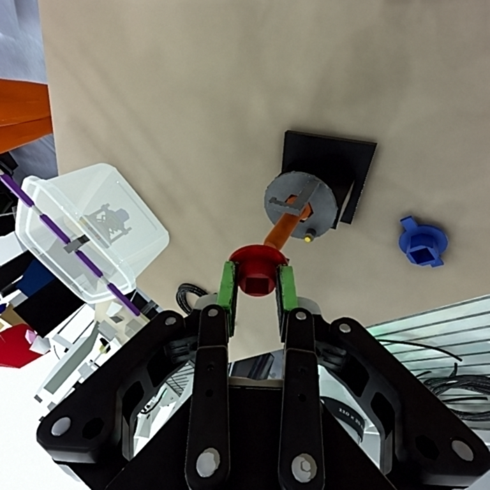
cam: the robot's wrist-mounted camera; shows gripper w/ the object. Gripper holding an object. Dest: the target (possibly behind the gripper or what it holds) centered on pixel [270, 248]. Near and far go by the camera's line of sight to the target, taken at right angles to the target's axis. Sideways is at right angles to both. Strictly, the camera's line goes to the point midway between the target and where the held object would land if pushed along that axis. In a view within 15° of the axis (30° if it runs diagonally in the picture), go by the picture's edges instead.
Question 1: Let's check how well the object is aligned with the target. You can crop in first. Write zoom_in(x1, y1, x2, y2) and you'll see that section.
zoom_in(210, 200, 310, 300)
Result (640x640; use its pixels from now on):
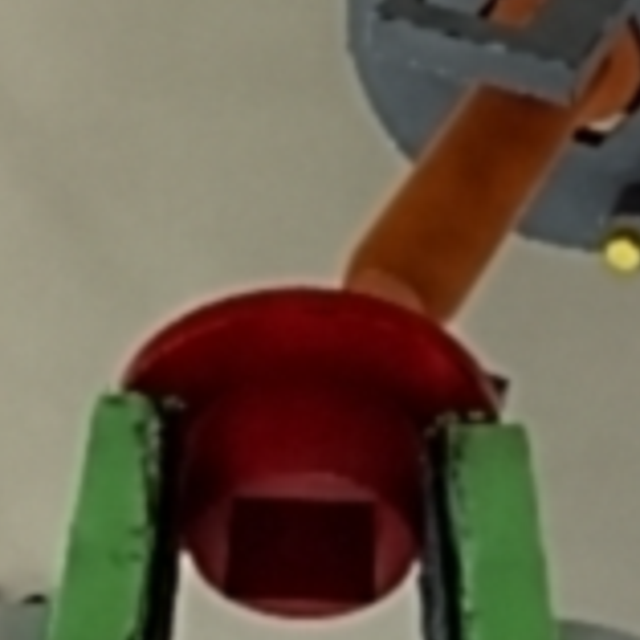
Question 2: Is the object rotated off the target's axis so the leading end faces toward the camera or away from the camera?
away
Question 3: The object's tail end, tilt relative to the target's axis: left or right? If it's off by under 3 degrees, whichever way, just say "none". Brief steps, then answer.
Leading end at [304, 430]
10 mm back along its center line: [303, 504]
If it were straight, that would be at [260, 495]
The difference has a component of 39.7 px right
At about 10.19 px/mm, that's 39.7 / 10.19 = 3.9 mm
Its tail end leans asin(3.9 / 10) = 23° that way, so its leading end points left
Final answer: right
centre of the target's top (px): [384, 312]
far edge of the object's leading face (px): [239, 547]
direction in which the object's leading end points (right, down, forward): [0.06, -0.65, 0.76]
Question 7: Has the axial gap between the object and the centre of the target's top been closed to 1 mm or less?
no
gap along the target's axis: 20.7 mm
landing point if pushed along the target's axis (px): [386, 312]
